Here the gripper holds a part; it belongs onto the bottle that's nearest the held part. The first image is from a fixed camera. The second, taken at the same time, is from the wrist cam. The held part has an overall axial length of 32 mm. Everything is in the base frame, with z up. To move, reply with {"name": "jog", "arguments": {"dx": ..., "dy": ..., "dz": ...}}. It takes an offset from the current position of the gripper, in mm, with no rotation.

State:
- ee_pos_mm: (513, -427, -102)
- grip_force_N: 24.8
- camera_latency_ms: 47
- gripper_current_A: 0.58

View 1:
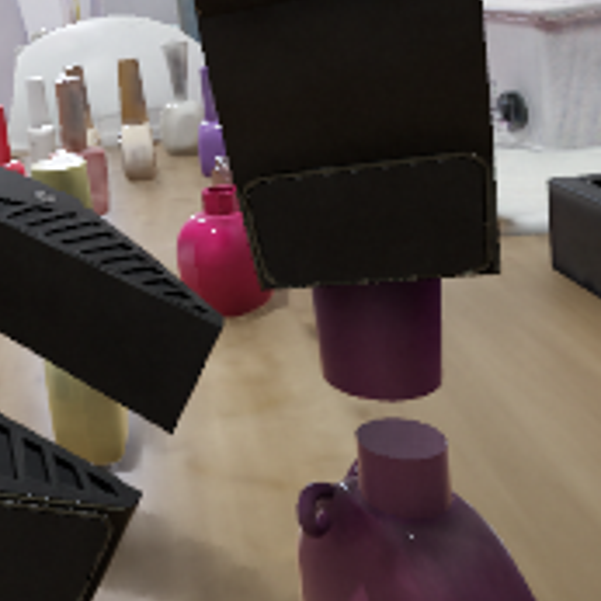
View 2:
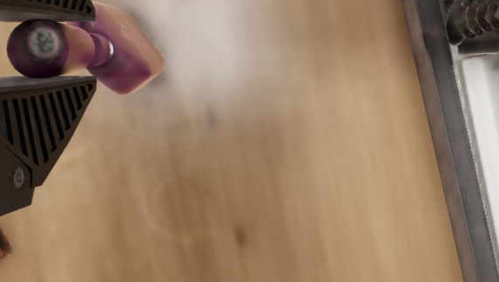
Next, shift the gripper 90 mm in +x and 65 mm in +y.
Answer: {"name": "jog", "arguments": {"dx": 90, "dy": 65, "dz": 0}}
